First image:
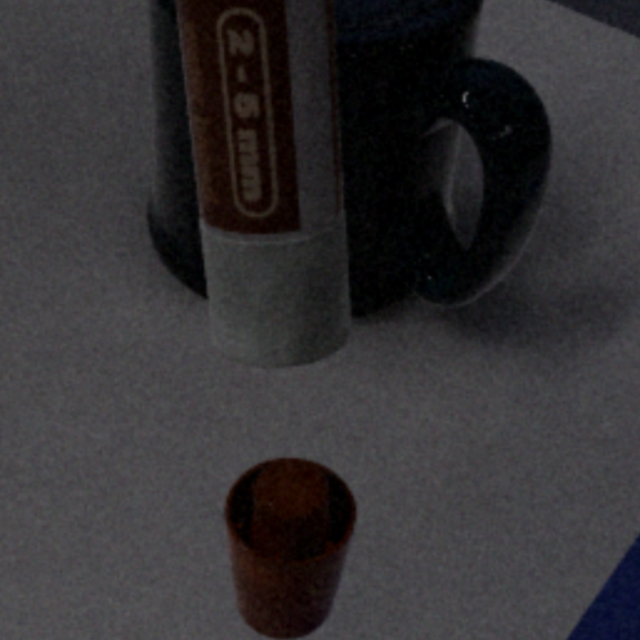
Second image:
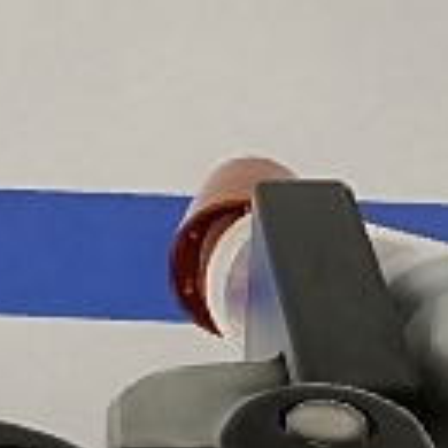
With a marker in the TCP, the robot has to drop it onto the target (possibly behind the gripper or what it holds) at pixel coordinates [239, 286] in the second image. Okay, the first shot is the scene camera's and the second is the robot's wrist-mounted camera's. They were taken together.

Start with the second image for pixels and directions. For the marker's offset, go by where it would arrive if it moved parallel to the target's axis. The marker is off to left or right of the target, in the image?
Right

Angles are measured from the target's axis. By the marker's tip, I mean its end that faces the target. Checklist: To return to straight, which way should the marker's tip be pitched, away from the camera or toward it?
The tip should be pitched 18° toward the camera.

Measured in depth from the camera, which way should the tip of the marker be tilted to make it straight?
Toward the camera

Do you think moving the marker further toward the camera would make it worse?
Yes

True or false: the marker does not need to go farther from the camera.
False

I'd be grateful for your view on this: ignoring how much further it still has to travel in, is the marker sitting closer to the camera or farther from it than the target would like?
closer

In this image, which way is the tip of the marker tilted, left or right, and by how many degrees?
Left, 8 degrees
